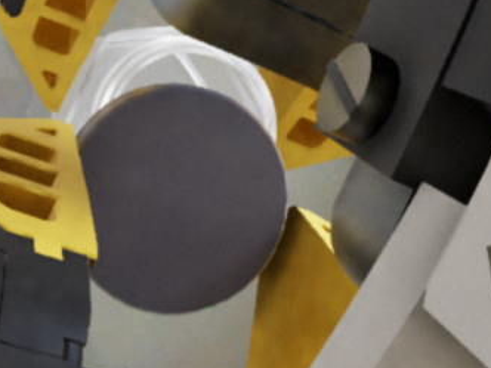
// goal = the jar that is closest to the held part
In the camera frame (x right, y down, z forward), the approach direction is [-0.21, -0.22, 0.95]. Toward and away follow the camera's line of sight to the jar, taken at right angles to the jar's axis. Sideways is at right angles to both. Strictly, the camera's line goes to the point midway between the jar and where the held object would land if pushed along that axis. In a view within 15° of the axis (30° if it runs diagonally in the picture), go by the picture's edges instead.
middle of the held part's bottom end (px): (170, 197)
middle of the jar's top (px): (190, 131)
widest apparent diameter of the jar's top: 187 px
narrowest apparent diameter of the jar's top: 177 px
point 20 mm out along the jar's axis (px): (215, 141)
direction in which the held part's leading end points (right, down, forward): [-0.23, -0.17, 0.96]
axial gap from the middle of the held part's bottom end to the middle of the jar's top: 9.7 mm
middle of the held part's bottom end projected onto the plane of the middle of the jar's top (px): (161, 189)

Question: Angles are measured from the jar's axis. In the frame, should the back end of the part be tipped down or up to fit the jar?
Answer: down

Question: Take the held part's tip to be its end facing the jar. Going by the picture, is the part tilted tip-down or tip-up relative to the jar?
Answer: tip-down
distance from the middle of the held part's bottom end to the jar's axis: 15.2 mm
